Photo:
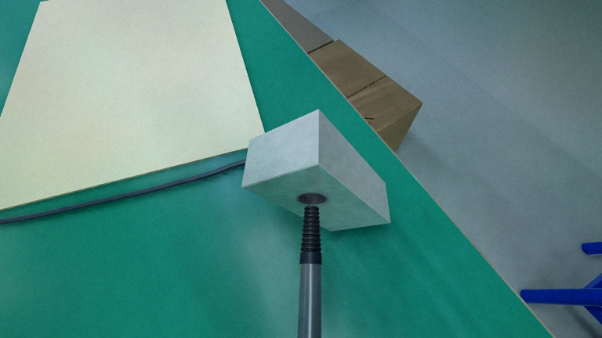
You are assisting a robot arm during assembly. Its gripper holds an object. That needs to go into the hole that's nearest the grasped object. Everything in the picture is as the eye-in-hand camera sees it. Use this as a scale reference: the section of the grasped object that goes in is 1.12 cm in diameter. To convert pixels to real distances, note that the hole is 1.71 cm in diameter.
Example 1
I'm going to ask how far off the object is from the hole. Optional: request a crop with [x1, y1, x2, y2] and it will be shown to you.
[250, 160, 360, 270]
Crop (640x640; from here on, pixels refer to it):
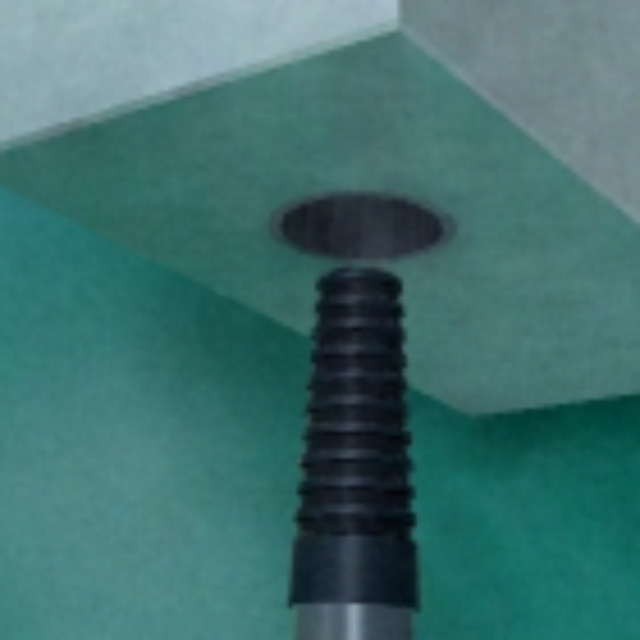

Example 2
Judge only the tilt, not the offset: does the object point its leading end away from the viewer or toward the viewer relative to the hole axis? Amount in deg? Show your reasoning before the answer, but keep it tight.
If it were straight, the object would be seen about 69° from end-on
It's seen about 73° from end-on
Its back end leans 73 - 69 = 4° away from the viewer, so its leading end points toward the viewer
So: 4° toward

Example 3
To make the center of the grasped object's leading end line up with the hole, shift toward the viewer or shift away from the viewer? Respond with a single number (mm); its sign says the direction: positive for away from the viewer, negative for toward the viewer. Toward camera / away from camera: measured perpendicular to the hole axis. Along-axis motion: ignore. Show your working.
Leading end at (359, 274), hole at (361, 228)
Gap along the axis ≈ 7.7 mm
Pushed straight in, it lands at (361, 202)
Its miss has a component of 25.8 px toward the viewer
Scale that way ≈ 3.79 px/mm
Offset = 25.8 / 3.79 = 6.8 mm
So: 6.8

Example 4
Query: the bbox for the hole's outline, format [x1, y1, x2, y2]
[280, 196, 443, 258]

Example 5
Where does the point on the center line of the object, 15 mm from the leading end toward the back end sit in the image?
(357, 428)

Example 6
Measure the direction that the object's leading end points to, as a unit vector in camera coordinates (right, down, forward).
[0.04, -0.90, 0.43]

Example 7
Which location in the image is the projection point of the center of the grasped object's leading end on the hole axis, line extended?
(360, 297)

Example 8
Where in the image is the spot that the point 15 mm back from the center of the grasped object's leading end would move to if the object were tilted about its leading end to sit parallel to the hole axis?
(356, 425)
